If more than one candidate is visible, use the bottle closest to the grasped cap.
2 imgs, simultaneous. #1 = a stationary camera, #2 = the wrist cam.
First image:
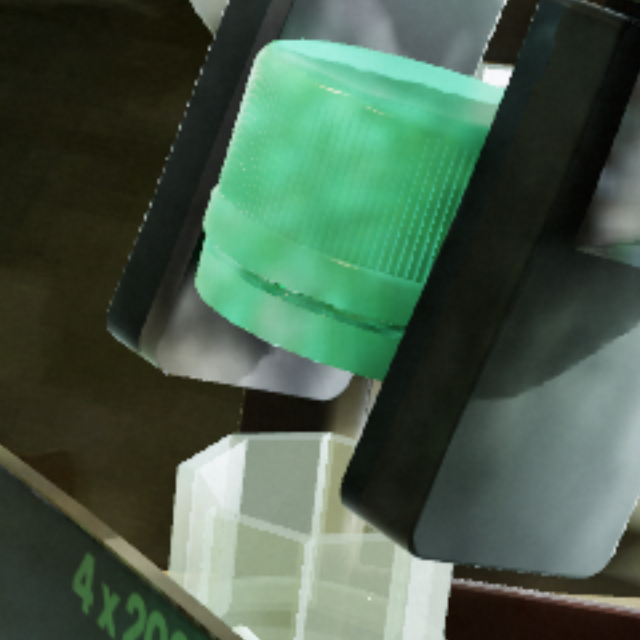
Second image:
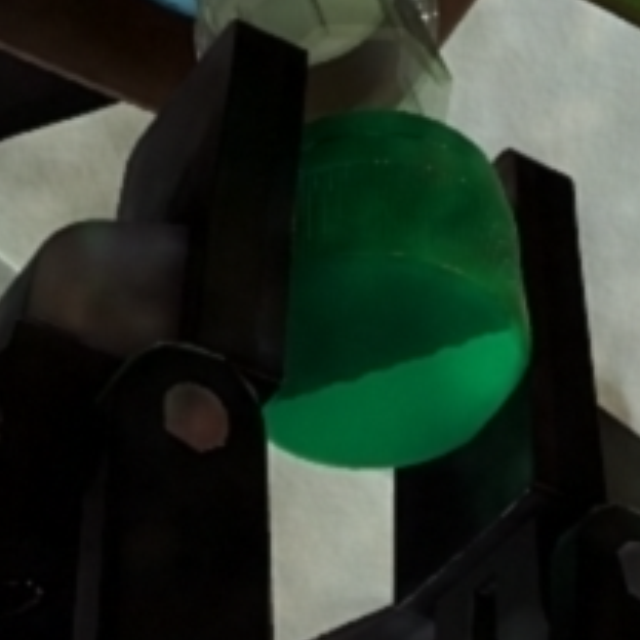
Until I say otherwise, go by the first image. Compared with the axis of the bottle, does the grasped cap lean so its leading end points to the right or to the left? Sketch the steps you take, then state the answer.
Leading end at (358, 326)
10 mm back along its center line: (397, 198)
If it were straight, that would be at (373, 196)
The difference has a component of 24.5 px to the right
At about 13.96 px/mm, that's 24.5 / 13.96 = 1.8 mm
Its tail end leans asin(1.8 / 10) = 10° that way, so its leading end points to the left
=> Left
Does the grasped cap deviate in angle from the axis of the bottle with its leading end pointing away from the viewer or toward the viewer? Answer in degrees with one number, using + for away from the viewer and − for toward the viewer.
-4
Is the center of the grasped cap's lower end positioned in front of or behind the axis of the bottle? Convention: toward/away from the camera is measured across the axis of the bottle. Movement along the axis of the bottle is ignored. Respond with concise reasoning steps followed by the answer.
The first image: leading end at (358, 326), bottle at (318, 484)
The second image: leading end at (368, 217), bottle at (350, 115)
Let g be the gap along the axis, d the offset away from the first image's camera, and s the offset to the right in the first image
s ≈ 1.6 mm
In the first image it looks 11.8 mm out along the axis: 0.92 g + 0.4 d = 11.8
In the second image it looks 9.2 mm out along the axis: 0.54 g + 0.84 d = 9.2
Solving: g = 11.2 mm, d = 3.8 mm
=> Behind
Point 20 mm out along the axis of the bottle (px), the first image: (347, 225)
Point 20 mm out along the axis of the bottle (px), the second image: (393, 235)
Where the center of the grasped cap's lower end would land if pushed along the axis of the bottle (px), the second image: (346, 152)
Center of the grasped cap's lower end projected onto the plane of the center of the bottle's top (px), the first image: (342, 467)
